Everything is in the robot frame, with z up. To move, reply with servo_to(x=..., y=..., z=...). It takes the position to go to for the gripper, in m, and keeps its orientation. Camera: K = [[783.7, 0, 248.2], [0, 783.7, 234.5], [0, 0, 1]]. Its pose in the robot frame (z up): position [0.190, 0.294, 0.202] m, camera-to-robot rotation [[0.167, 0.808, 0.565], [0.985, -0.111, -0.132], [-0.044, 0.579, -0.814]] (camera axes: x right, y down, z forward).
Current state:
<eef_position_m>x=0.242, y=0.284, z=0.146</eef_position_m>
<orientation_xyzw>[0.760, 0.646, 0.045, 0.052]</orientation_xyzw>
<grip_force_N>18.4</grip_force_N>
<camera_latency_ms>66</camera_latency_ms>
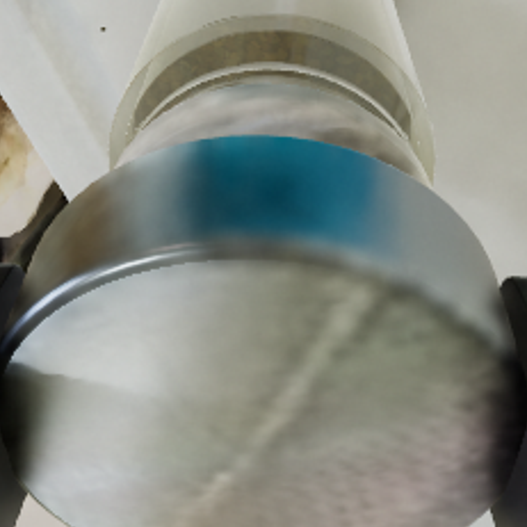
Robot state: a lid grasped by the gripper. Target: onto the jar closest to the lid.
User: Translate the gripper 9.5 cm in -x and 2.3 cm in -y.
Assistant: servo_to(x=0.147, y=0.261, z=0.146)

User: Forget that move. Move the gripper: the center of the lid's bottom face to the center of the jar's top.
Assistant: servo_to(x=0.244, y=0.284, z=0.133)
